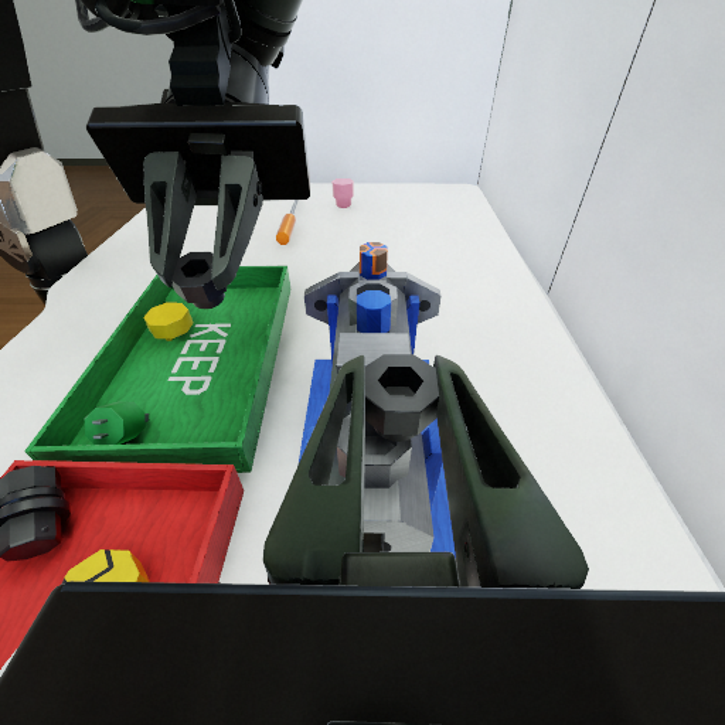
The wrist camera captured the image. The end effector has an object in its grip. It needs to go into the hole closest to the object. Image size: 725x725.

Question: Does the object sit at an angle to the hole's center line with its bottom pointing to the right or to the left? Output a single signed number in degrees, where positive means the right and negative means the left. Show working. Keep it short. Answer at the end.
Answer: Bottom at [396, 422]
20 mm back along its center line: [400, 382]
If it were straight, that would be at [400, 381]
The difference has a component of 0.3 px to the right
At about 3.19 px/mm, that's 0.3 / 3.19 = 0.1 mm
Its upper end leans asin(0.1 / 20) = 0° that way
Answer: 0
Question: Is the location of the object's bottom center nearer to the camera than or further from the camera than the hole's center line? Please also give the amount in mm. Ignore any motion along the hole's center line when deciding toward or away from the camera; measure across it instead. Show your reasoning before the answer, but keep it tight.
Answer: Bottom at [396, 422], hole at [374, 433]
Gap along the axis ≈ 5.0 mm
Pushed straight in, it lands at [396, 430]
Its miss has a component of 4.2 px further from the camera
Scale that way ≈ 2.25 px/mm
Offset = 4.2 / 2.25 = 1.9 mm
Answer: Further, 1.9 mm
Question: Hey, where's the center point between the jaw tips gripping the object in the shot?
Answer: [398, 369]
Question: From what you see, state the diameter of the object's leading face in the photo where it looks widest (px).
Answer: 48 px
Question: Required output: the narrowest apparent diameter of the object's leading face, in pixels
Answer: 38 px
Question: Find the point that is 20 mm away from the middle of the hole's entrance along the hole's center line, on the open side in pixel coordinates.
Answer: [374, 395]
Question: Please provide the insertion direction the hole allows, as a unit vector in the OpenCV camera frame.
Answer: [0.01, 0.74, 0.67]
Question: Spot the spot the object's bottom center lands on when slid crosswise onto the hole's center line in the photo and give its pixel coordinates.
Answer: [374, 424]
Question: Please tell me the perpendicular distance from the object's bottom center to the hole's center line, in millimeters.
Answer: 8.0 mm
